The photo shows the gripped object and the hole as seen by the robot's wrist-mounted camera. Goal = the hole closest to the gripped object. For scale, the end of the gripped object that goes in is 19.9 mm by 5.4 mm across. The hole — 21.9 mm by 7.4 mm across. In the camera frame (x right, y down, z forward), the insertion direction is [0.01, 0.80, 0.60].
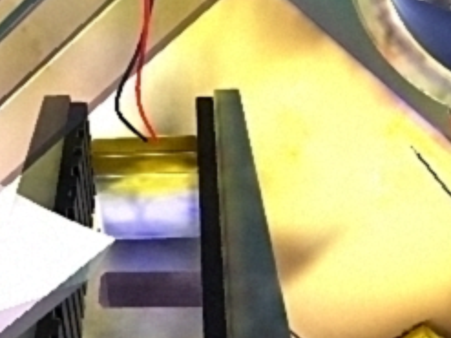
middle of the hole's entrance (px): (157, 289)
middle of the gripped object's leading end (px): (152, 227)
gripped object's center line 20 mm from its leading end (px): (147, 172)
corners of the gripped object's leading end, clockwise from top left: (102, 216), (202, 213), (203, 238), (101, 241)
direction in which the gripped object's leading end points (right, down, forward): [0.02, 0.72, 0.69]
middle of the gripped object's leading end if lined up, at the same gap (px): (157, 283)
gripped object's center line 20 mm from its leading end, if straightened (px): (149, 160)
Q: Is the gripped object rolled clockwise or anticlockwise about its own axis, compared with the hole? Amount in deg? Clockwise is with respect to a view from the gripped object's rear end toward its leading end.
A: 1 degree anticlockwise
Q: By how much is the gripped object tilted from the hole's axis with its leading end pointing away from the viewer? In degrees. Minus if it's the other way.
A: 7
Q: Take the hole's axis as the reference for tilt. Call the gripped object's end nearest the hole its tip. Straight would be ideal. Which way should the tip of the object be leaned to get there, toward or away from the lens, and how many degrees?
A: Toward the lens, 7°
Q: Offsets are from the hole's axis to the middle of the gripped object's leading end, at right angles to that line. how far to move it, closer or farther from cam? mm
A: closer, 12.4 mm
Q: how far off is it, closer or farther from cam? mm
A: farther, 12.4 mm
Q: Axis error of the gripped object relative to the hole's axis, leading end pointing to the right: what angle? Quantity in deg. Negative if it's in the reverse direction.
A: 1
